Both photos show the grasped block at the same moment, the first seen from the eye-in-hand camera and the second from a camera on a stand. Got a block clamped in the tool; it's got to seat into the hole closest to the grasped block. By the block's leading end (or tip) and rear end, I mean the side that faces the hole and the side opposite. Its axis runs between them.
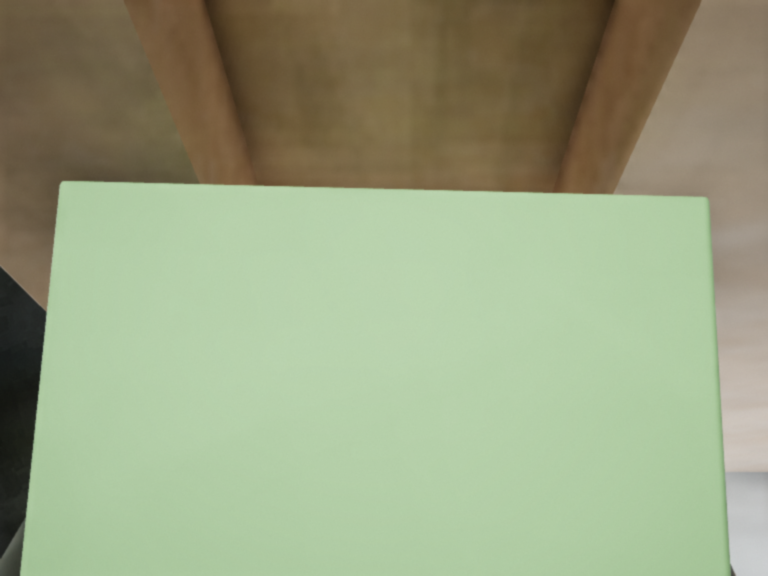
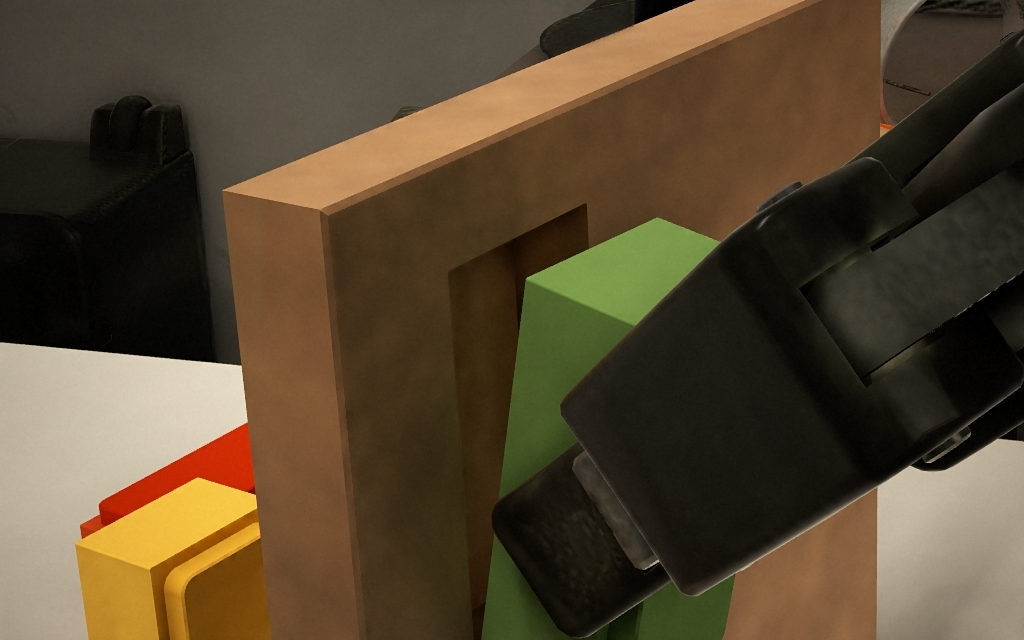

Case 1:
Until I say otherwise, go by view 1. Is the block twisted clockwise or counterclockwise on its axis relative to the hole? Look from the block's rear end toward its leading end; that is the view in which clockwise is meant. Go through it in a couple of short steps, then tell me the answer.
Across its leading end, its midline runs from [188, 305] to [569, 314]
Matched to the hole, that would run from [189, 307] to [571, 313]
So it's rolled about 2° clockwise
Answer: Clockwise
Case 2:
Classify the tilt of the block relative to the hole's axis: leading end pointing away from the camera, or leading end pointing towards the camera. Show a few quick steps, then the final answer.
If it were straight, the block would be seen about 69° from end-on
It's seen about 79° from end-on
Its rear end leans 79 - 69 = 10° away from the camera, so its leading end points towards the camera
Answer: Towards
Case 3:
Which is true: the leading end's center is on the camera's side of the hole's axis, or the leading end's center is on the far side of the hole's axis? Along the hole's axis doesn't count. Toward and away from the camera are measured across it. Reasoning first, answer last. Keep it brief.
View 1: leading end at [379, 310], hole at [406, 235]
View 2: leading end at [566, 446], hole at [532, 443]
Let g be the gap along the axis, d the offset away from view 1's camera, and s the offset to the right in view 1
s ≈ -2.3 mm
In view 1 it looks 6.2 mm out along the axis: 0.9 g + 0.44 d + 0.01 s = 6.2
In view 2 it looks -0.9 mm across the axis (down is positive): 0.87 d - 0.5 s = -0.9
Solving: g = 8.1 mm, d = -2.4 mm
Answer: Camera's side
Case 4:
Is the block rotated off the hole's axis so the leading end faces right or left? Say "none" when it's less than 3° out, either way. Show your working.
Leading end at [379, 310]
20 mm back along its center line: [373, 561]
If it were straight, that would be at [375, 560]
The difference has a component of 2.3 px left
At about 13.08 px/mm, that's 2.3 / 13.08 = 0.2 mm
Its rear end leans asin(0.2 / 20) = 1° that way, so its leading end points right
Answer: none
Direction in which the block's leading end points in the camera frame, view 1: [0.02, -0.98, 0.21]
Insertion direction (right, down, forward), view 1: [0.01, -0.92, 0.38]
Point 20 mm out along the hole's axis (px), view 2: [645, 473]
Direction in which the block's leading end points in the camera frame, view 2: [-0.79, -0.35, 0.51]
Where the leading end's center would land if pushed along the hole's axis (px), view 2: [522, 434]
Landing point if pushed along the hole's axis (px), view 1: [380, 223]
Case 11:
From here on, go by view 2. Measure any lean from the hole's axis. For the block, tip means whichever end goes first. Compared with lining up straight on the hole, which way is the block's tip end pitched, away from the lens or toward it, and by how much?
Toward the lens, 5°
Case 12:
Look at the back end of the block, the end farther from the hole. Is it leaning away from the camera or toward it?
Away
